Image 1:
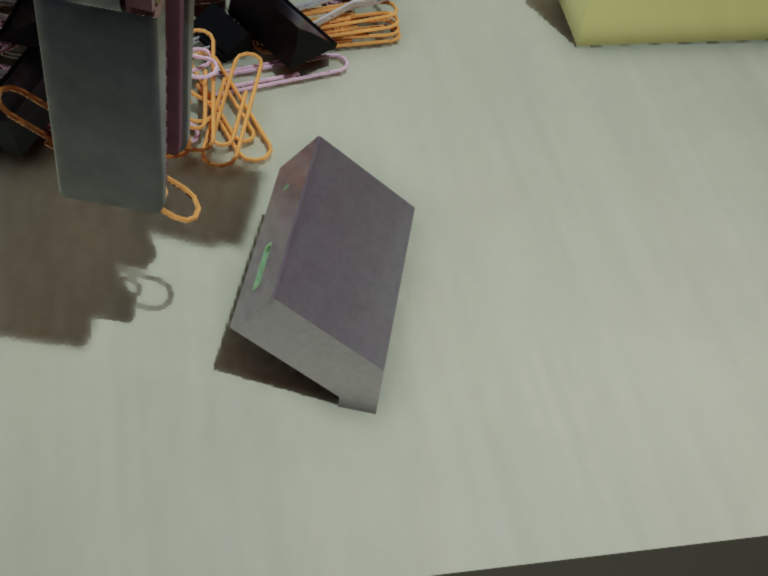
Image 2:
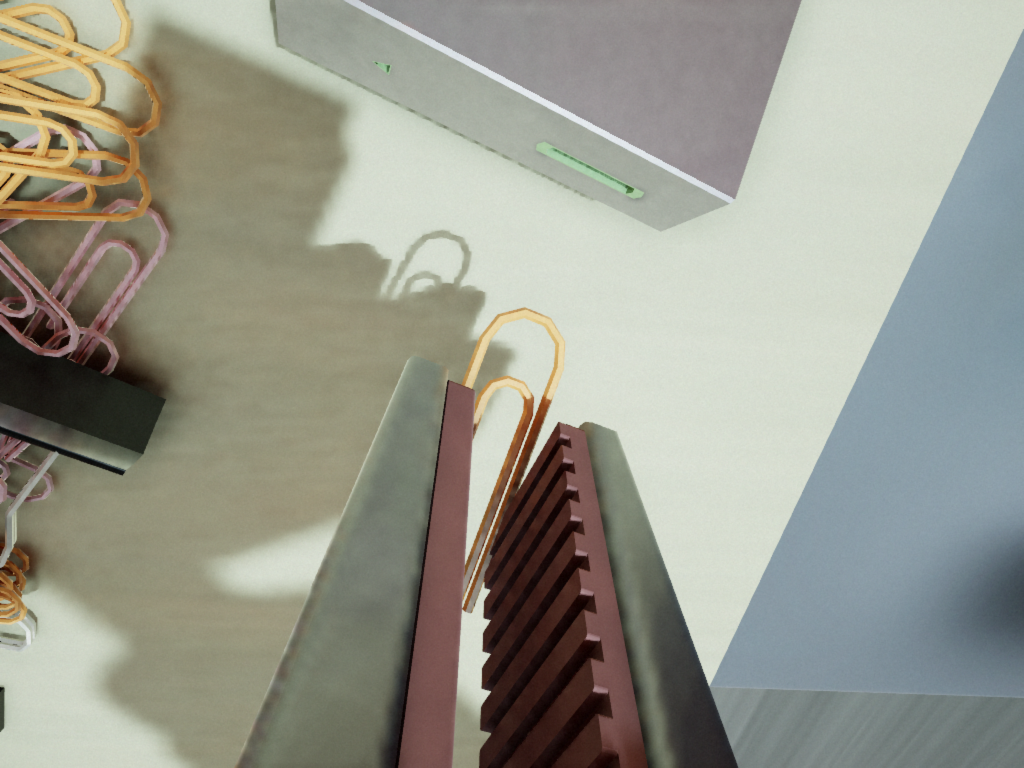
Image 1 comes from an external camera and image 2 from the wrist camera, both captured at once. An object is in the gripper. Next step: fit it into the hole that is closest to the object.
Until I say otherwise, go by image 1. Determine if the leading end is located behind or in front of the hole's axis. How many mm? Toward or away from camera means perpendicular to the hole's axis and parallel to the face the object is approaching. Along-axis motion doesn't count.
in front, 1 mm

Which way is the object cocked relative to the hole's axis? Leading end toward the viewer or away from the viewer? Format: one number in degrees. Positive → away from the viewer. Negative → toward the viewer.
-3

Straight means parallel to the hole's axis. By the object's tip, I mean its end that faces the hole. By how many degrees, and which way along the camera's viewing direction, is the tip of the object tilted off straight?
3° toward the camera

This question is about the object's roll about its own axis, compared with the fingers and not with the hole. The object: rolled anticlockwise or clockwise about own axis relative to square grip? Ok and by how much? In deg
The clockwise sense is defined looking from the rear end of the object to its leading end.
0 deg

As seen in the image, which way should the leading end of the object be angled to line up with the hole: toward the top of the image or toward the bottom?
bottom

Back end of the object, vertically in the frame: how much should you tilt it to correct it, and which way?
3°, up

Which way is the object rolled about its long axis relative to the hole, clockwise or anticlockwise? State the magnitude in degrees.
anticlockwise, 4 deg

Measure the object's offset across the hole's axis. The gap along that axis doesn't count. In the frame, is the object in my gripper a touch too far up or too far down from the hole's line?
up

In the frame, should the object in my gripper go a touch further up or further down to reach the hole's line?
down

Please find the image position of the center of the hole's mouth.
(262, 265)

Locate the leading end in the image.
(199, 214)

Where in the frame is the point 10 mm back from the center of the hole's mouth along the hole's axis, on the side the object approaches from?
(225, 240)

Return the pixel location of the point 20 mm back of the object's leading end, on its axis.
(116, 165)

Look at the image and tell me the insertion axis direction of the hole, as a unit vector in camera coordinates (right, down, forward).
[0.74, 0.52, 0.42]

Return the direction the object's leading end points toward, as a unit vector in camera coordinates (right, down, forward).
[0.79, 0.48, 0.37]

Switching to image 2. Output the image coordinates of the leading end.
(537, 312)

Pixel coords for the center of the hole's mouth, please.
(590, 171)

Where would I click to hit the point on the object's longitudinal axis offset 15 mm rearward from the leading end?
(490, 436)

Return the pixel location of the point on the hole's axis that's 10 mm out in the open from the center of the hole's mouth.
(562, 249)

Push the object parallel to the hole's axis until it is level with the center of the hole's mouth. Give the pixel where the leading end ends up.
(590, 164)

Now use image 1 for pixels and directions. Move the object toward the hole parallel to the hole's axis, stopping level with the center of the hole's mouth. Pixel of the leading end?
(266, 260)
